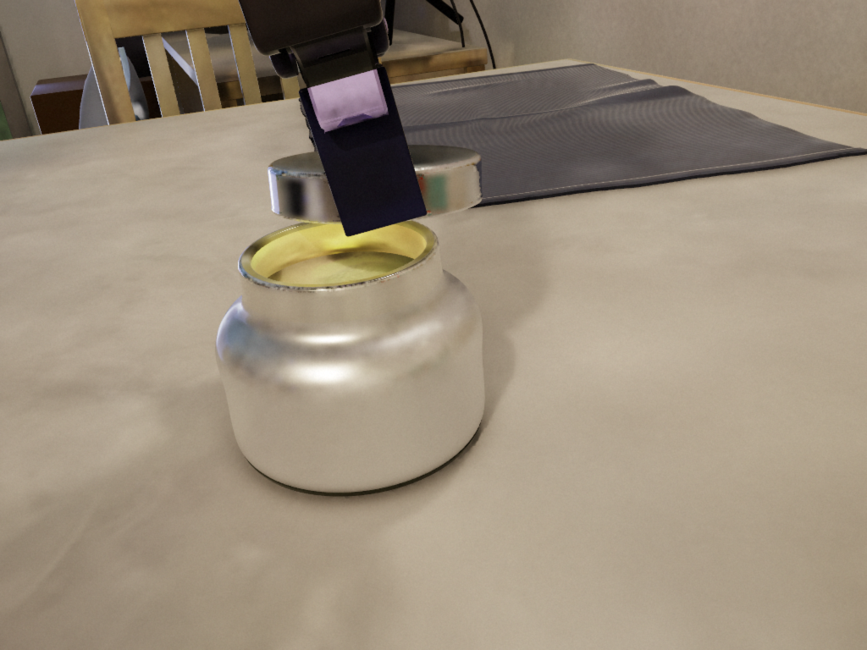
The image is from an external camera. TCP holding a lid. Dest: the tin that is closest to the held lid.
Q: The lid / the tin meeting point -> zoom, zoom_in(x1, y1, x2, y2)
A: zoom_in(50, 30, 470, 450)
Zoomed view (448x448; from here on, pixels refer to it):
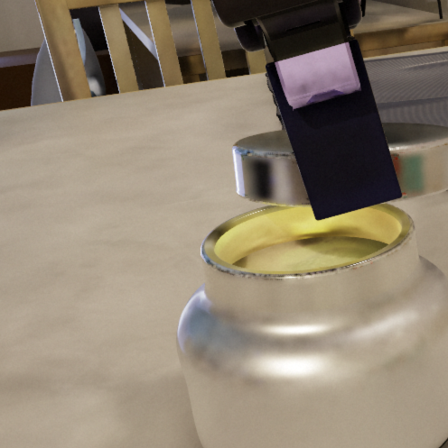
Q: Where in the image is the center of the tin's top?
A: x=308, y=231
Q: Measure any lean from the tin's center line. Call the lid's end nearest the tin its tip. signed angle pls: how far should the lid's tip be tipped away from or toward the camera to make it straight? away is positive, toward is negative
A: +7°
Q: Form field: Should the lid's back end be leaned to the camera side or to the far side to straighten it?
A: The back end should be leaned 7° to the camera side.
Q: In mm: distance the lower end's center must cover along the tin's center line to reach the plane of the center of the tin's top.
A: 8.6 mm
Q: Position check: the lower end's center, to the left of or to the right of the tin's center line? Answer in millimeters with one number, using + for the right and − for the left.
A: +13.2
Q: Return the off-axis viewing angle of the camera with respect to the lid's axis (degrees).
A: 80
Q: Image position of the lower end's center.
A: x=349, y=183
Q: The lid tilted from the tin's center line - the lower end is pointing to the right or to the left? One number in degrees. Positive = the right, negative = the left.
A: -2
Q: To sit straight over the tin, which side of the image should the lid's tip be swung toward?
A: Right
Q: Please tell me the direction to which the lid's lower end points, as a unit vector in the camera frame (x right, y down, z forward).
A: [0.04, 0.94, 0.34]
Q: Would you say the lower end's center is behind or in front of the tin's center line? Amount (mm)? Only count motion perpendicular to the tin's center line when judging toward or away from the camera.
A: 11.6 mm behind
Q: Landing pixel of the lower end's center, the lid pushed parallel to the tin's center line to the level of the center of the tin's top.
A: x=353, y=212
